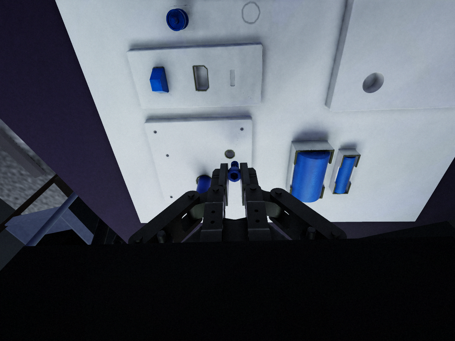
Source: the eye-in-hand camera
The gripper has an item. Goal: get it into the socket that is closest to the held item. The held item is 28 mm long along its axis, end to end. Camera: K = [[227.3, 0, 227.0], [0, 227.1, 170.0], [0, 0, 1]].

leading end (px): [234, 164]
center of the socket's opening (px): [229, 154]
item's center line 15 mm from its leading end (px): [234, 170]
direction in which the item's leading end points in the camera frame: [0.04, -0.41, 0.91]
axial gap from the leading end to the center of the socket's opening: 20.0 mm
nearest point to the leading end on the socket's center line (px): [229, 164]
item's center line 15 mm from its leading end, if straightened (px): [234, 172]
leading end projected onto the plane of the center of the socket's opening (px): [234, 154]
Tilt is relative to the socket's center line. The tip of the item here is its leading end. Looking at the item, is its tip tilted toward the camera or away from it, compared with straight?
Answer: away
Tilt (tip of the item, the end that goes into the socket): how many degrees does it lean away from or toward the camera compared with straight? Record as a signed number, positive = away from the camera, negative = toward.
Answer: 11°
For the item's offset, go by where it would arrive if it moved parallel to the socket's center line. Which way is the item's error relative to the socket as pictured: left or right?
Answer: Right
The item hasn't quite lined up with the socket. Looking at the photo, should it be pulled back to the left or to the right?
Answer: It should be pulled back to the left.
